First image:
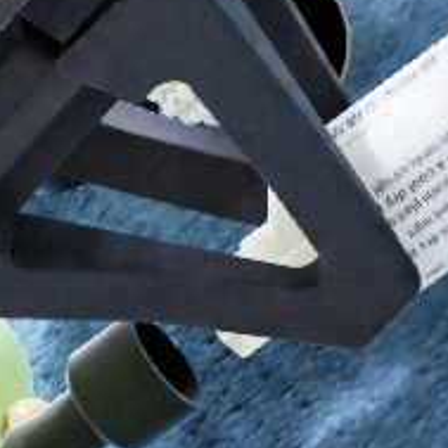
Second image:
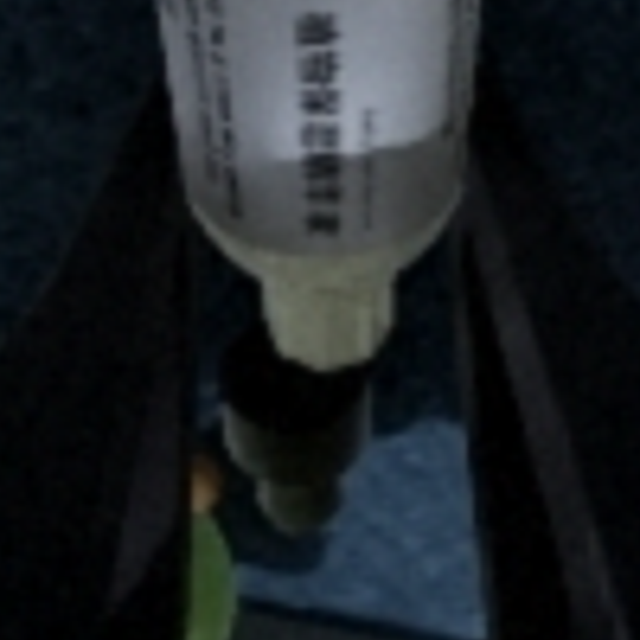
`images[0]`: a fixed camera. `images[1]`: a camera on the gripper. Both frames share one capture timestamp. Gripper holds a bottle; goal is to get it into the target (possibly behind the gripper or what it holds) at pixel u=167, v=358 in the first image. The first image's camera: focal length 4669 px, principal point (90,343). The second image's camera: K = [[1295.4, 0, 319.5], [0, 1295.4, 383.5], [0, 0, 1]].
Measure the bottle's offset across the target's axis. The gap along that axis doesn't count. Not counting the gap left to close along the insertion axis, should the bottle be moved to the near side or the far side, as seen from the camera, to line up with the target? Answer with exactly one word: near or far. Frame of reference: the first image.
far

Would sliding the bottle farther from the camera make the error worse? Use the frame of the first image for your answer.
No
